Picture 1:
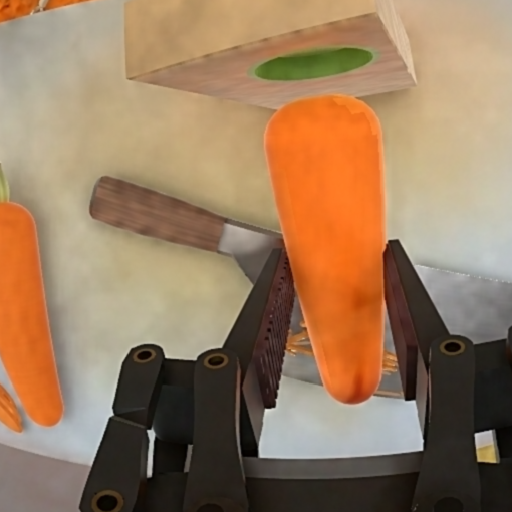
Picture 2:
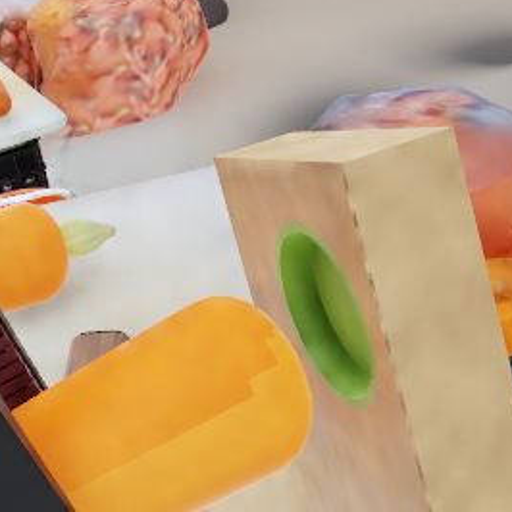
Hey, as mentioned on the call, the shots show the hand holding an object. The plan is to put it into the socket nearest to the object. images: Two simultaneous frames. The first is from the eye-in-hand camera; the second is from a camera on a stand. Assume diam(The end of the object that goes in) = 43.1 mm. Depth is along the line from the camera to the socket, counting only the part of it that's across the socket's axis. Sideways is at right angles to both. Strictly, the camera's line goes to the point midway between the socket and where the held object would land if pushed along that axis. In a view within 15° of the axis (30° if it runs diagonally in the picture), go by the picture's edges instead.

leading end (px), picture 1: (317, 96)
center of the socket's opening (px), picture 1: (314, 66)
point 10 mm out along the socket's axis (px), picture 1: (317, 92)
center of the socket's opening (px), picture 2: (321, 314)
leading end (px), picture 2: (290, 355)
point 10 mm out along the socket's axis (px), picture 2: (286, 327)
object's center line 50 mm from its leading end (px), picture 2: (113, 449)
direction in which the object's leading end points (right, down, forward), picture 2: [0.89, -0.41, 0.19]
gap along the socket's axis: 10 mm
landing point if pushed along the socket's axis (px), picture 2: (324, 341)
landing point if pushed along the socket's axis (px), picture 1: (314, 71)
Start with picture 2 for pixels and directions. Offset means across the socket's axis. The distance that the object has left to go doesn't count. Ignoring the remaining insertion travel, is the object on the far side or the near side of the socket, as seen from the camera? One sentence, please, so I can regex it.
It is on the far side.
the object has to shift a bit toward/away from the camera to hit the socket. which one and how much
toward, 6 mm
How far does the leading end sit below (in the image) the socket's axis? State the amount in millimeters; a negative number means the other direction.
7
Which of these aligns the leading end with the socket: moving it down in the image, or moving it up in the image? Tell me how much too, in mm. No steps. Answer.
up, 7 mm
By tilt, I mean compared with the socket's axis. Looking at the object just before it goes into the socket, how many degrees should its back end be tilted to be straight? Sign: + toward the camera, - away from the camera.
+6°
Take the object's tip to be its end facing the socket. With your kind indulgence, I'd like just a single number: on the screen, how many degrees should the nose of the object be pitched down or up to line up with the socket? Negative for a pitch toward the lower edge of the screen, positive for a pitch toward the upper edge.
-6°
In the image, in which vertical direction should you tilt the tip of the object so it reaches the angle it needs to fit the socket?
Down
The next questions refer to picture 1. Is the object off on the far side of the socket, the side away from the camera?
Yes
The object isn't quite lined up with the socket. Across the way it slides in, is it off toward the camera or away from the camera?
away
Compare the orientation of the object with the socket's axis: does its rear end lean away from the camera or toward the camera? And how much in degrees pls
away, 8°
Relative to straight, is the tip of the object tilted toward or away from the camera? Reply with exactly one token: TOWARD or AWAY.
TOWARD
